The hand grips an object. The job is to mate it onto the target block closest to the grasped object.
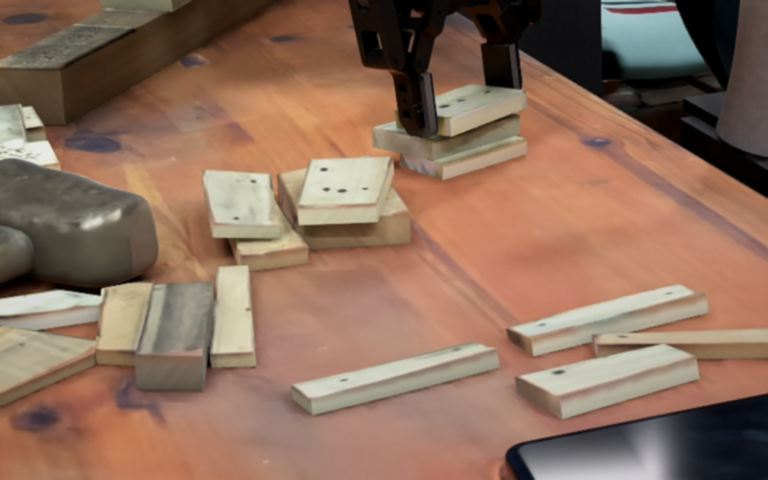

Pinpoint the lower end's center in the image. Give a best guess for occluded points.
(461, 118)
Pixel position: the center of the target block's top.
(446, 120)
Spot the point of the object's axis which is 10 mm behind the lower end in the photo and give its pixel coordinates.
(459, 102)
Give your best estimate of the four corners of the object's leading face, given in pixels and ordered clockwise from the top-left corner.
(395, 128), (471, 100), (528, 108), (451, 137)
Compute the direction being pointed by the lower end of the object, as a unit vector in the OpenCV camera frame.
[0.13, 0.94, 0.31]
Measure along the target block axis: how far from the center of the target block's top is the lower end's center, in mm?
2.5 mm
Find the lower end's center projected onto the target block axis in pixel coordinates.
(445, 116)
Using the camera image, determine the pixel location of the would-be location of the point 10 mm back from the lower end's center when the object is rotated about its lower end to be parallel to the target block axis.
(461, 102)
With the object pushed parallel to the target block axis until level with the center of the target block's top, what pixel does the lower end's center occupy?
(462, 122)
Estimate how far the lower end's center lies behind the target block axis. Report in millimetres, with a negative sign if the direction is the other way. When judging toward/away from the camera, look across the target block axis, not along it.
-4.8
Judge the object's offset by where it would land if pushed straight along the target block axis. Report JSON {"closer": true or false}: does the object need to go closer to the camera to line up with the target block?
{"closer": false}
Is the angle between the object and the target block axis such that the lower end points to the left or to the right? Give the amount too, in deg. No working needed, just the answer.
Right, 4°
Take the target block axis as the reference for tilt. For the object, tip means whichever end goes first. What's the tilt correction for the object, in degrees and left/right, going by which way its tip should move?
4° left
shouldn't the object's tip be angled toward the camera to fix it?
no
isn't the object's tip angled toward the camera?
yes
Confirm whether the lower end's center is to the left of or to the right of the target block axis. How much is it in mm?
Right, 9.5 mm
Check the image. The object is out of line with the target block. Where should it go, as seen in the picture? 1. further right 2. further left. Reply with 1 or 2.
2
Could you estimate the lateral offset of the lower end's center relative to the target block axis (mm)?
10.7 mm
